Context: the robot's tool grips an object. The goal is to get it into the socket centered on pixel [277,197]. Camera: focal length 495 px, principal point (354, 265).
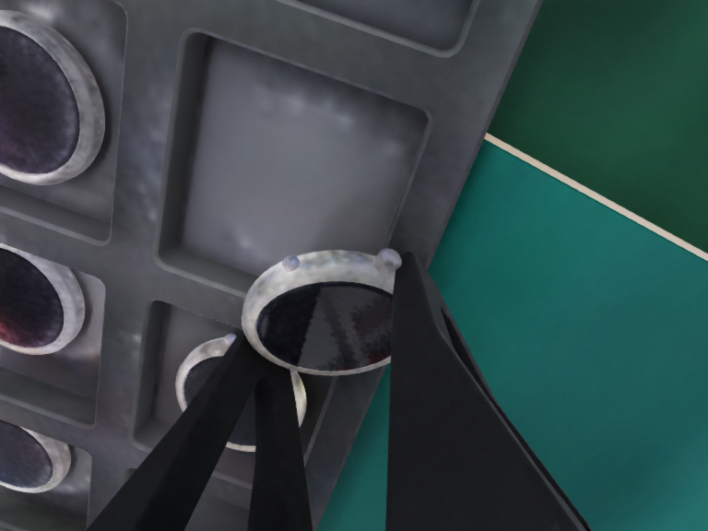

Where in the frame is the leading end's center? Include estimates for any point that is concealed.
(334, 306)

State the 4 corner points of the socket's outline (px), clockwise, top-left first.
(182, 24), (436, 112), (352, 335), (152, 264)

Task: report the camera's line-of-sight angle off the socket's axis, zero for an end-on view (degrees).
25 degrees

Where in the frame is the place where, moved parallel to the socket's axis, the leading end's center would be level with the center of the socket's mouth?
(341, 287)

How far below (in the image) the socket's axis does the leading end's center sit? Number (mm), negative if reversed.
25.0

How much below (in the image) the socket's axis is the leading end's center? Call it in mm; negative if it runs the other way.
25.0

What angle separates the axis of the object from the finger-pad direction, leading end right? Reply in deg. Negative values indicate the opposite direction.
0

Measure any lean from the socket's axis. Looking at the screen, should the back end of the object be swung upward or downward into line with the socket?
upward

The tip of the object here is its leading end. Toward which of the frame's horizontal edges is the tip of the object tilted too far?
Toward the top edge

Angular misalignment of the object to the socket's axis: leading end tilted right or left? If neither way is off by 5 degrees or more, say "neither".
left

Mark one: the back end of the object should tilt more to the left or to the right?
left
